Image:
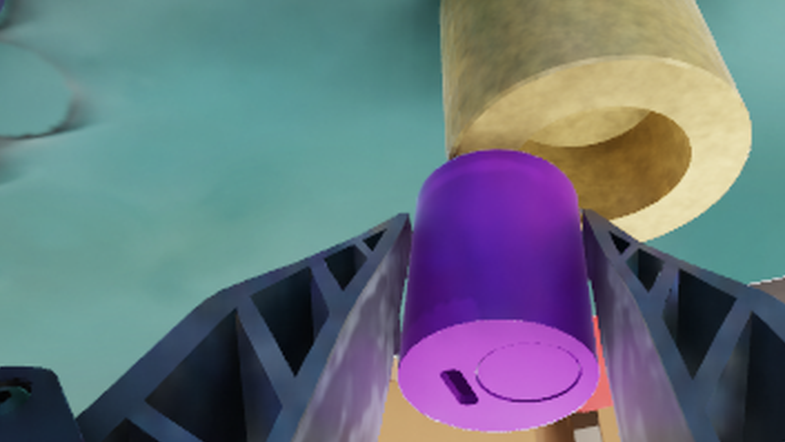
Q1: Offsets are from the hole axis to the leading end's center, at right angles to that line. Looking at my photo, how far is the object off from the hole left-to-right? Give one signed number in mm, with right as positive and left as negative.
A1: -18 mm

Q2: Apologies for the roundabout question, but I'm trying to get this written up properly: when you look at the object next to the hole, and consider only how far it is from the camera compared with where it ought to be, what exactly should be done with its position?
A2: Move it closer to the camera

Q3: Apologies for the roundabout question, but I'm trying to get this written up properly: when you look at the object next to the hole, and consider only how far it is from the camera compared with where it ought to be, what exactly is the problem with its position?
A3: It's too far from the camera

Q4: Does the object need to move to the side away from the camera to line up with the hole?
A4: No

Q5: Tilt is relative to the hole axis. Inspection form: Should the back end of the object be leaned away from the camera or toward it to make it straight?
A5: The back end should be leaned 7° away from the camera.

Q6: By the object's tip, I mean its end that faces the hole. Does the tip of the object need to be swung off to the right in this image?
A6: No.

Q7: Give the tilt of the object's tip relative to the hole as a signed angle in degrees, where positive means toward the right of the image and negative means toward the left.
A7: +4°

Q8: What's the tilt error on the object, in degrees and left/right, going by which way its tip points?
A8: 4° right
